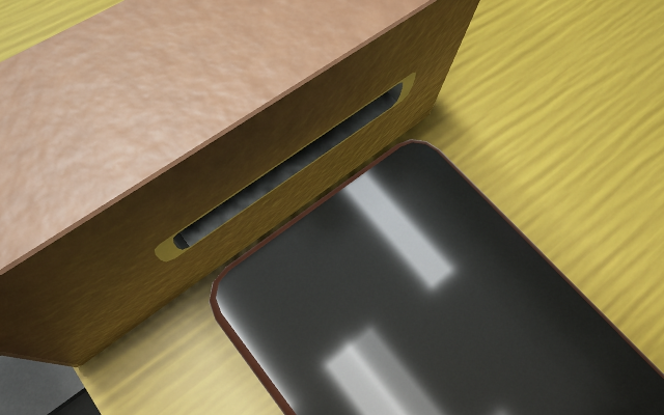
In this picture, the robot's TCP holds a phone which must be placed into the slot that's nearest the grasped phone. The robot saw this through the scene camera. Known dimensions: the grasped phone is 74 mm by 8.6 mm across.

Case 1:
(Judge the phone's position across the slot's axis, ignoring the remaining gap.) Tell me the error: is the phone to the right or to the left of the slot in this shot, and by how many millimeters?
To the left, 3.9 millimeters
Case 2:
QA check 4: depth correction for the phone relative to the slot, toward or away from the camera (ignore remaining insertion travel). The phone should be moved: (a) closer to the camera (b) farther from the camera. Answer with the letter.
b
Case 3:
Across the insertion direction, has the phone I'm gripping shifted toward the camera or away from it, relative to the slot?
It has shifted toward the camera.
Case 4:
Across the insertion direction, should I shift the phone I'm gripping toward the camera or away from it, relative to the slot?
I should shift it away from the camera.
